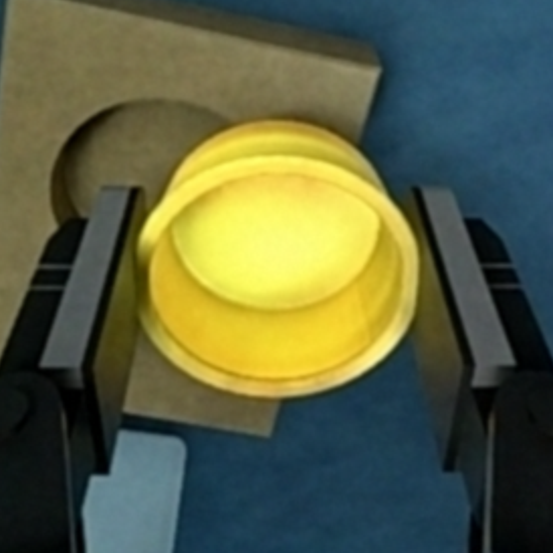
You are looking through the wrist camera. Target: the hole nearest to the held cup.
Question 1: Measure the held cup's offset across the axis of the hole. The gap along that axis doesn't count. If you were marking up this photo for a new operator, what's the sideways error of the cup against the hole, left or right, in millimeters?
Right, 22 mm

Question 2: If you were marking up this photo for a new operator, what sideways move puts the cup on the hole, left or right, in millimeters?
Left, 22 mm

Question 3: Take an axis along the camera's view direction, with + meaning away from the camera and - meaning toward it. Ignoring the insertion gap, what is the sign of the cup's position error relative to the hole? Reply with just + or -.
-

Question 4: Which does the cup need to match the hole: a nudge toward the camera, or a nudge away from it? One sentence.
It needs a nudge away from the camera.

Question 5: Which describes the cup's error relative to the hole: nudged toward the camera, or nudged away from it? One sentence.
It's nudged toward the camera.
